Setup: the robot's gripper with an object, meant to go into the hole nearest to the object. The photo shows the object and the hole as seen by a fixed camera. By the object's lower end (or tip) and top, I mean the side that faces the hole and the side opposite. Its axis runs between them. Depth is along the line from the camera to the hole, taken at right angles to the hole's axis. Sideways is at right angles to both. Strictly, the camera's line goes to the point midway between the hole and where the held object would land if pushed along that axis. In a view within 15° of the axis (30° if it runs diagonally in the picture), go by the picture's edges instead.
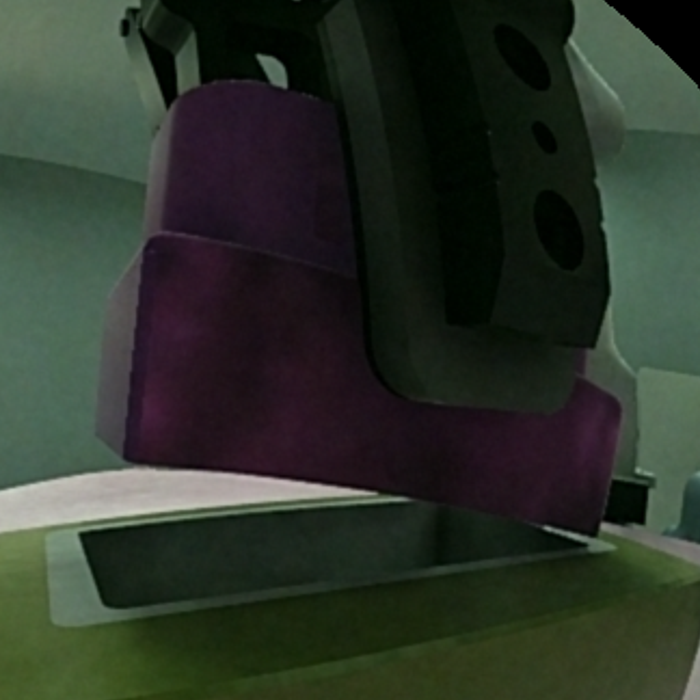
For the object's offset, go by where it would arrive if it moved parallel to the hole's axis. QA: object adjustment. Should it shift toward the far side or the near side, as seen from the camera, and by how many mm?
Far side, 3 mm

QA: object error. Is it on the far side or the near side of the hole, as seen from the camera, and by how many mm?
Near side, 3 mm

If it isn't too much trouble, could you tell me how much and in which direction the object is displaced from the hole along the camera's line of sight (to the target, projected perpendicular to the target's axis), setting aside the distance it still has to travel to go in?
3 mm toward the camera

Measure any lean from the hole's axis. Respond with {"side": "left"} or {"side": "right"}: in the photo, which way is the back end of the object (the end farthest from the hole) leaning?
{"side": "right"}

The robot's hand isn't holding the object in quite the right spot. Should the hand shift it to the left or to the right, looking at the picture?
It should shift it to the left.

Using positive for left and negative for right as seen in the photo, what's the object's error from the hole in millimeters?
-3 mm

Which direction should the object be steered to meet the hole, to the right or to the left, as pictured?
It should be steered to the left.
